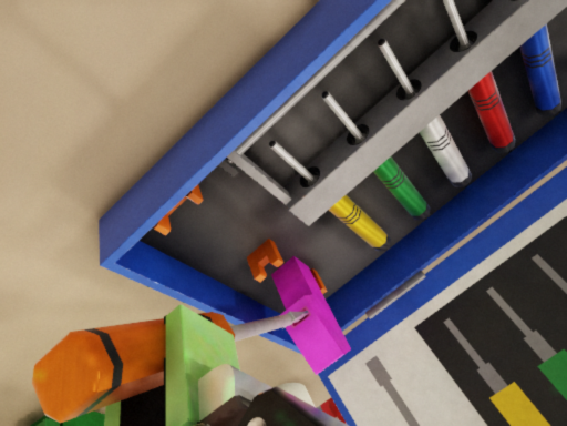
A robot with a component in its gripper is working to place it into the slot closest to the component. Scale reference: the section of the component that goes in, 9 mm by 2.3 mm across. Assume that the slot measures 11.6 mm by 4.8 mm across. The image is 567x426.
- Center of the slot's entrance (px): [299, 317]
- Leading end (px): [302, 316]
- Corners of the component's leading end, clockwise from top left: [295, 319], [307, 309], [309, 312], [297, 322]
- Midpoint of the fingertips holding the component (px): [172, 346]
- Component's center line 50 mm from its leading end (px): [267, 324]
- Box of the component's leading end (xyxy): [295, 309, 309, 322]
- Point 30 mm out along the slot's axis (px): [279, 322]
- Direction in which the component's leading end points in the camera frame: [0.36, 0.14, 0.92]
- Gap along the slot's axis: 0.002 m
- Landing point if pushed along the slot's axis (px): [303, 315]
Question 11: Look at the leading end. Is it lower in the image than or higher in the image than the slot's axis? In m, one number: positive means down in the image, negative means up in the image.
0.000
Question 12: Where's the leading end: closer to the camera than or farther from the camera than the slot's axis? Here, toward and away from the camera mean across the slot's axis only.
Closer
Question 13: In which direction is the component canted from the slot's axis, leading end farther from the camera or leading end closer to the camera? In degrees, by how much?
Farther, 1°
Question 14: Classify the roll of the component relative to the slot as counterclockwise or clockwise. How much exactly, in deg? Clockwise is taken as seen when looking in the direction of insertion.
0°
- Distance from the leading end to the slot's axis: 0.003 m
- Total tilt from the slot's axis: 1°
